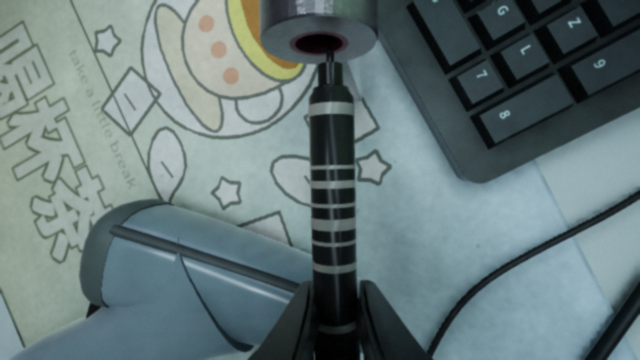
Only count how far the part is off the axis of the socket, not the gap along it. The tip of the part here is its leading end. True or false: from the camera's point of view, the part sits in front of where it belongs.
True
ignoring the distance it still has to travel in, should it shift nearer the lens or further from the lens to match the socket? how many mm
further from the lens, 3.0 mm
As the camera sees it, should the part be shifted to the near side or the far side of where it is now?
the far side
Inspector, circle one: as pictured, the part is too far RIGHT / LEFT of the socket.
Right
